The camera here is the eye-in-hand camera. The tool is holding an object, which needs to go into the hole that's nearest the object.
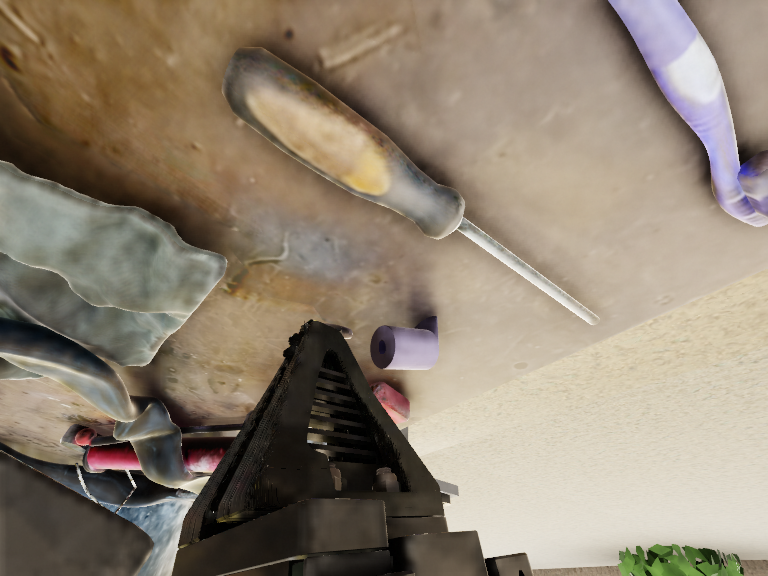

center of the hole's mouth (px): (382, 346)
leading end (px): (351, 333)
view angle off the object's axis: 51°
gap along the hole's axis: 18 mm
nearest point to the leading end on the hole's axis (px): (351, 344)
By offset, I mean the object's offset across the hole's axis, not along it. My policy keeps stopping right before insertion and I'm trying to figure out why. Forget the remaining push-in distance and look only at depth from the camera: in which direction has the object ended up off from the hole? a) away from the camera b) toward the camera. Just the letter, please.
a
